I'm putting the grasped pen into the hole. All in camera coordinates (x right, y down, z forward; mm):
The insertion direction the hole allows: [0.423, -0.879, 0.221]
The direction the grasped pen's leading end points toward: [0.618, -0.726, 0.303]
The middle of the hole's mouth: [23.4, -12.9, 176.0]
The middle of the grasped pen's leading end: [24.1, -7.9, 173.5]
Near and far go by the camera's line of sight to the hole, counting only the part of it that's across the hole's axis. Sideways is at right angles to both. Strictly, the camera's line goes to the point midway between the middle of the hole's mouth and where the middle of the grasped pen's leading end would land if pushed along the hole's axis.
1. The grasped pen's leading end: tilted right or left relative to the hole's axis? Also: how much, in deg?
13° right
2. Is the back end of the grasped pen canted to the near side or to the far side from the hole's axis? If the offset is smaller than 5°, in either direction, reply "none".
Near side
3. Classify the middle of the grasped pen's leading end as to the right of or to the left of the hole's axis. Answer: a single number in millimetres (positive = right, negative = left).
+2.9
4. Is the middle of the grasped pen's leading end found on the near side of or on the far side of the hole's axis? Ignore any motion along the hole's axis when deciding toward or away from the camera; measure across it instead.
Near side
